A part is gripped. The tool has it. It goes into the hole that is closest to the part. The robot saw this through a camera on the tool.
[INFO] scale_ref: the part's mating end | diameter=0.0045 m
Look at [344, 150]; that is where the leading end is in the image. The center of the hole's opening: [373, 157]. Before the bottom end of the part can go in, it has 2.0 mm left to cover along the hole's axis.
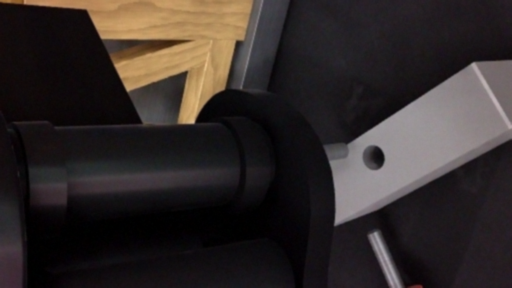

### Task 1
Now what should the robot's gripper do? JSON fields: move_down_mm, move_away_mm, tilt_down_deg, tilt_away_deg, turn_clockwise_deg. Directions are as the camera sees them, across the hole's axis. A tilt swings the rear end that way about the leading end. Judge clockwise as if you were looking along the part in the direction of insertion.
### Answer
{"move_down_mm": 3.8, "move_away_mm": -7.1, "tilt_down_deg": 3, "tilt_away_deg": -7, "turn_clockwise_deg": 0}
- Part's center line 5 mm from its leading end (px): [332, 152]
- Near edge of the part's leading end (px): [350, 148]
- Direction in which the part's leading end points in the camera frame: [0.76, -0.09, 0.64]
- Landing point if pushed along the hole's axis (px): [348, 149]
